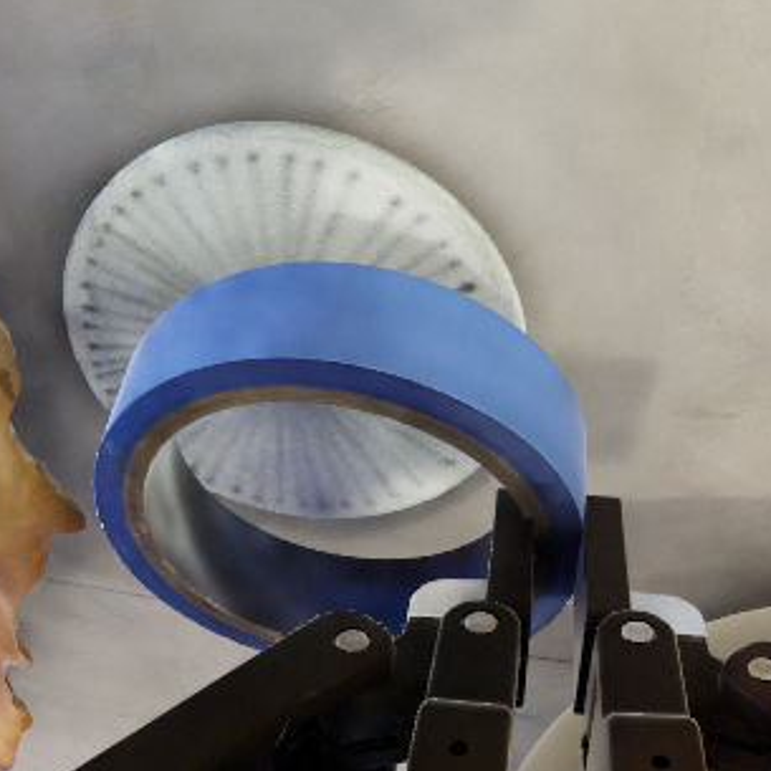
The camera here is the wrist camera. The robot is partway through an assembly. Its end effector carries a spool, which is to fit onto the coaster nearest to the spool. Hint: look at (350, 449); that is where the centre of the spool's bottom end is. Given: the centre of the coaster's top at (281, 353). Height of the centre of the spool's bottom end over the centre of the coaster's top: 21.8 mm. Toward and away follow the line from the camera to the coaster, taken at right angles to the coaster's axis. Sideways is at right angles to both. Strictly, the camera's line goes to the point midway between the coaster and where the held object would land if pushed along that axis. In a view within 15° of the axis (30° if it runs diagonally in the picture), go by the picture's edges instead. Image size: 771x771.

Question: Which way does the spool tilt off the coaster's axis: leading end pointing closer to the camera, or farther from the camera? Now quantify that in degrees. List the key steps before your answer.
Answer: Leading end at (350, 449)
20 mm back along its center line: (334, 528)
If it were straight, that would be at (328, 522)
The difference has a component of 4.8 px farther from the camera
At about 3.5 px/mm, that's 4.8 / 3.5 = 1.4 mm
Its rear end leans asin(1.4 / 20) = 4° that way, so its leading end points closer to the camera
Final answer: closer, 4 degrees
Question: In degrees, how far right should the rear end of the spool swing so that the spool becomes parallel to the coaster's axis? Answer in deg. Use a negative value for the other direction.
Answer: -5
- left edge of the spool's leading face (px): (124, 382)
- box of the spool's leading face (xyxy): [125, 260, 586, 582]
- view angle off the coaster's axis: 41 degrees
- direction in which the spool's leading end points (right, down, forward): [0.09, -0.81, 0.58]
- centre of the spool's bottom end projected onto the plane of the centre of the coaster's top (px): (372, 381)
